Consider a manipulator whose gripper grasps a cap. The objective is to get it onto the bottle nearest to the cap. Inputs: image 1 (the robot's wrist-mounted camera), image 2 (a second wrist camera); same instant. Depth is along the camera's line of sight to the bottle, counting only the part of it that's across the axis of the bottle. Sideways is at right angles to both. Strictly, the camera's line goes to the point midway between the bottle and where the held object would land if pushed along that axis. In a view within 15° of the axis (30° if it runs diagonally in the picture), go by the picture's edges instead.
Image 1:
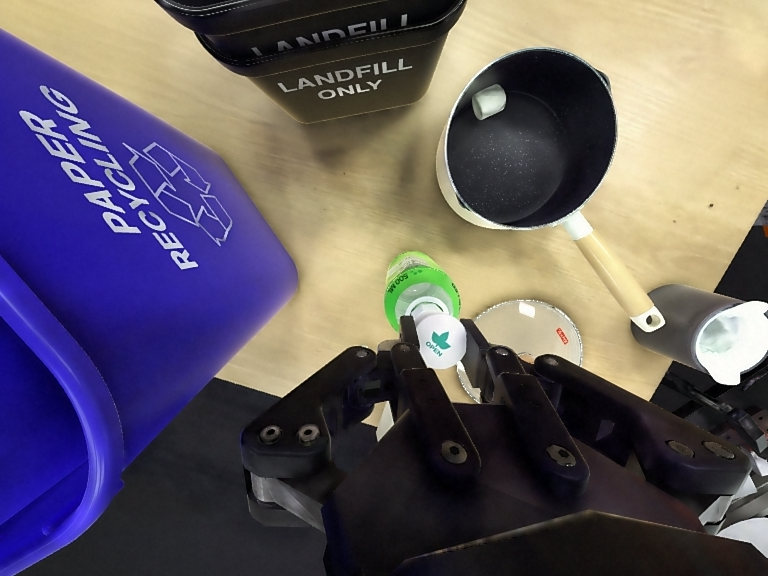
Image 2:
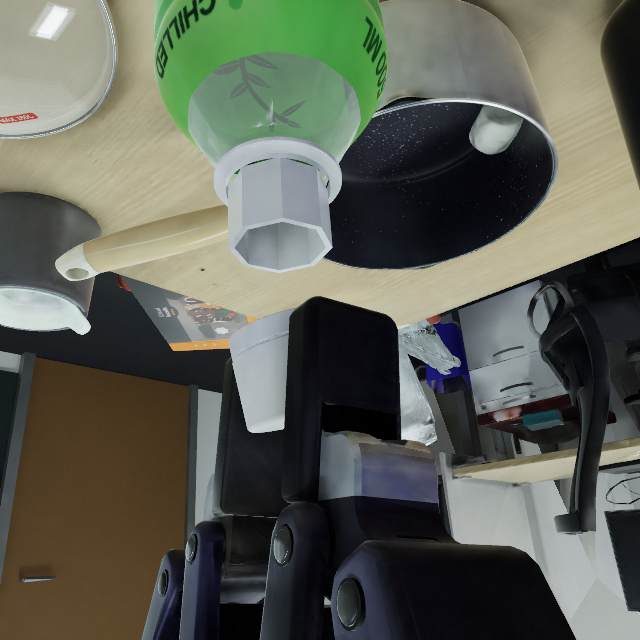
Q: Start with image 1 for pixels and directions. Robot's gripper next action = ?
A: Tilt the cap's back end 6.6° to the left and 11.7° further from the camera, pivoting on its leading end. Shift the cap 2.2 mm further from the camera. Then slide it straight on.
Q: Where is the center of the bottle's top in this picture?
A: [430, 327]
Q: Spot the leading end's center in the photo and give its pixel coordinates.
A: [433, 335]
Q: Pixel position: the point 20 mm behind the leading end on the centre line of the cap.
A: [439, 340]
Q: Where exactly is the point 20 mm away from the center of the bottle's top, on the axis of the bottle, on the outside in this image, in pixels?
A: [434, 338]
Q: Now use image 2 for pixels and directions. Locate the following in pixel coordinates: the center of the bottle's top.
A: [280, 247]
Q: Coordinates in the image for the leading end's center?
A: [293, 326]
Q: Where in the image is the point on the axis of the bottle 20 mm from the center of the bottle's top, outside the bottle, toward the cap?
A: [284, 324]
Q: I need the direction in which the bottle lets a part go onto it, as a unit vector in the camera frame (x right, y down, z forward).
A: [-0.07, -0.91, 0.40]
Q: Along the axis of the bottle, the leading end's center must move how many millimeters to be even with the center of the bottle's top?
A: 20.4 mm
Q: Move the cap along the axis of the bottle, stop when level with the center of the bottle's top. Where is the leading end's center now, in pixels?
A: [289, 248]
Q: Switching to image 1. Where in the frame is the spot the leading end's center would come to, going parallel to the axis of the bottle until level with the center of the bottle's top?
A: [429, 323]
